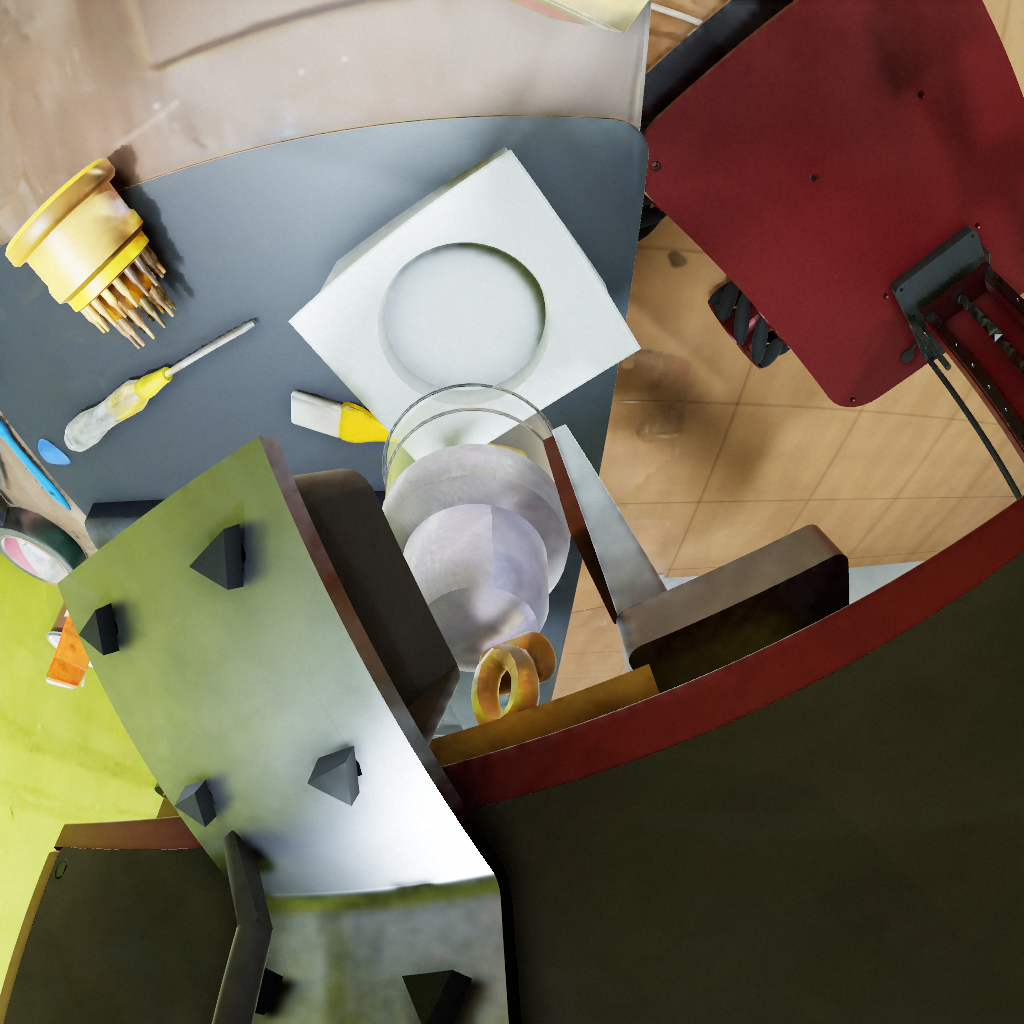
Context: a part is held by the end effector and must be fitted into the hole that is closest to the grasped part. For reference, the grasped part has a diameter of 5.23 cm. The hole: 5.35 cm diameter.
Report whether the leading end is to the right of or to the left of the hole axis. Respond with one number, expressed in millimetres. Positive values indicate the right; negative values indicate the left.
4.7
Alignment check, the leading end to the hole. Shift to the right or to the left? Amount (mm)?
4.7 mm left
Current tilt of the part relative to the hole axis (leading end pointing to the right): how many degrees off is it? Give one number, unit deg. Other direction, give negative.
-1
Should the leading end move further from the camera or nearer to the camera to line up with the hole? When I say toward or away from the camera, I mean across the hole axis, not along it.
nearer
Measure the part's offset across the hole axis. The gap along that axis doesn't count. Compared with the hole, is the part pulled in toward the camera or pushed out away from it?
Pushed out
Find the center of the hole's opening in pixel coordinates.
[463, 327]
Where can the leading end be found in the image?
[472, 467]
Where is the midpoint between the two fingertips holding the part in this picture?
[474, 517]
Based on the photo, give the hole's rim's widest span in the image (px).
173
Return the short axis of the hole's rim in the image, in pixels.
162
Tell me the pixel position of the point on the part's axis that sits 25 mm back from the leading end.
[473, 513]
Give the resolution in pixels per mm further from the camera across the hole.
3.1
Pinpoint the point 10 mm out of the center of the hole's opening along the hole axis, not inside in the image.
[462, 336]
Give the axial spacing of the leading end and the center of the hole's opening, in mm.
27.5
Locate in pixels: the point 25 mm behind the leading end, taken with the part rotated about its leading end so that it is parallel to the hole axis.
[471, 519]
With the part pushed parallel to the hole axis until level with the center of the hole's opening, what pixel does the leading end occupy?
[472, 425]
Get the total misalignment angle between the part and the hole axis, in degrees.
4
